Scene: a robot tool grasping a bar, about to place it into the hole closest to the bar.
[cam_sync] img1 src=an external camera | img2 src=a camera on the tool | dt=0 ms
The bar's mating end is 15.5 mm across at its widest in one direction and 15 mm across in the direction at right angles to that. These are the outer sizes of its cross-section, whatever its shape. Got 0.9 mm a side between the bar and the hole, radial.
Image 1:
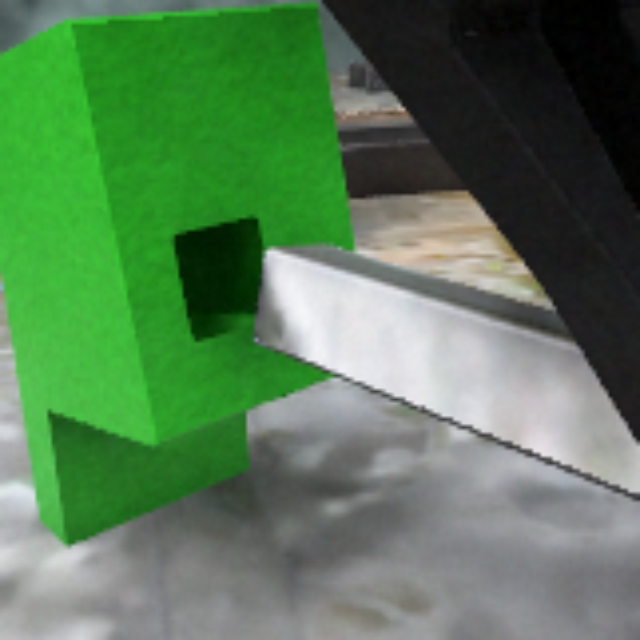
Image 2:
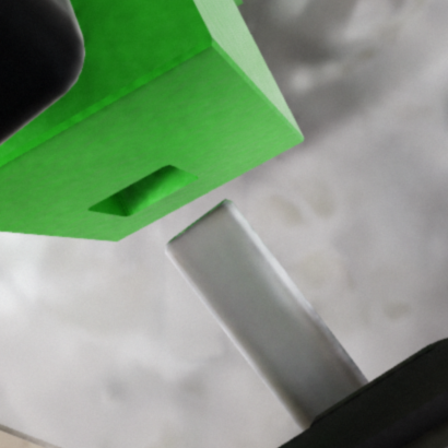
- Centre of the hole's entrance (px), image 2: (146, 192)
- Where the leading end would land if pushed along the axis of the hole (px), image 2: (178, 181)
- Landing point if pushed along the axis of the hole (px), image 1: (256, 290)

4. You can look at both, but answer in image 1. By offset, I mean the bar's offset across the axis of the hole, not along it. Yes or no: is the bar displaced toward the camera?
No

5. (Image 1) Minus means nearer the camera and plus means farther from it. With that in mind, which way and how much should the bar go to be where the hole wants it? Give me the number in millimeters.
-6.1 mm
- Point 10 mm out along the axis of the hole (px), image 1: (262, 278)
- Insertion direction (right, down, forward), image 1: [-0.58, -0.05, 0.81]

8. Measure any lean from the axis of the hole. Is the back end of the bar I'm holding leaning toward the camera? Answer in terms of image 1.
No.

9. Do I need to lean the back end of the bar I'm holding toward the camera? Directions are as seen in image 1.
Yes.
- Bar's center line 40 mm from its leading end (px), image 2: (325, 389)

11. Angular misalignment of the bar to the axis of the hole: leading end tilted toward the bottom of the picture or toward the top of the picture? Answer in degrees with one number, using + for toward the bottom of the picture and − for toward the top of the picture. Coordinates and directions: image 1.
-14
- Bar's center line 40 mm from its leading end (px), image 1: (517, 373)
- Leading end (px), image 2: (196, 220)
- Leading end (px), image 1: (287, 291)

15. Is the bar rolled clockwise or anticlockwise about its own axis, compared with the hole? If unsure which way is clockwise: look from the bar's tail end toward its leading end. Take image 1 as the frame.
Clockwise

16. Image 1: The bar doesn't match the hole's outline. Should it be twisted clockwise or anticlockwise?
anticlockwise
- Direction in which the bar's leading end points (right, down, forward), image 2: [-0.60, -0.80, -0.07]

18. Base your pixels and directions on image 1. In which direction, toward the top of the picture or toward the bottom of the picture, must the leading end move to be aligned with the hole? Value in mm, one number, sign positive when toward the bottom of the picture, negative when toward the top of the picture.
-1.8
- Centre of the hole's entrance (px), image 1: (225, 278)

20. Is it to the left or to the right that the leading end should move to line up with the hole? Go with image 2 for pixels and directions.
Left
